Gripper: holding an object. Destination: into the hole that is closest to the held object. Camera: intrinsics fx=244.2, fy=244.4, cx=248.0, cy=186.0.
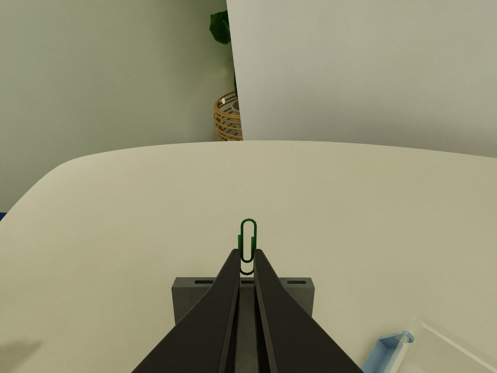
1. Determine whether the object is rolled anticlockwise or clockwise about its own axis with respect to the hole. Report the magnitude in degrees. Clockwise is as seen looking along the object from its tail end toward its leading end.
Anticlockwise, 1°
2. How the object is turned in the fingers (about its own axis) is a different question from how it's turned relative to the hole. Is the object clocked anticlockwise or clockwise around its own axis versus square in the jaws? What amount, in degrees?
Anticlockwise, 1°
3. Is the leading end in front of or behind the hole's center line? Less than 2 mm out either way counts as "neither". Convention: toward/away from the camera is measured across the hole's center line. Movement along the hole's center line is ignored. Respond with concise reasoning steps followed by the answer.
Leading end at [247, 275], hole at [250, 282]
Gap along the axis ≈ 7.3 mm
Pushed straight in, it lands at [247, 288]
Its miss has a component of 6.2 px toward the viewer
Scale that way ≈ 1.44 px/mm
Offset = 6.2 / 1.44 = 4.3 mm
Final answer: In front
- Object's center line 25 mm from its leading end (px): [247, 227]
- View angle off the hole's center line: 51°
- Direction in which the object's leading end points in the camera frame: [-0.01, 0.94, 0.34]
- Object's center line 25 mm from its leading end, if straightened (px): [247, 226]
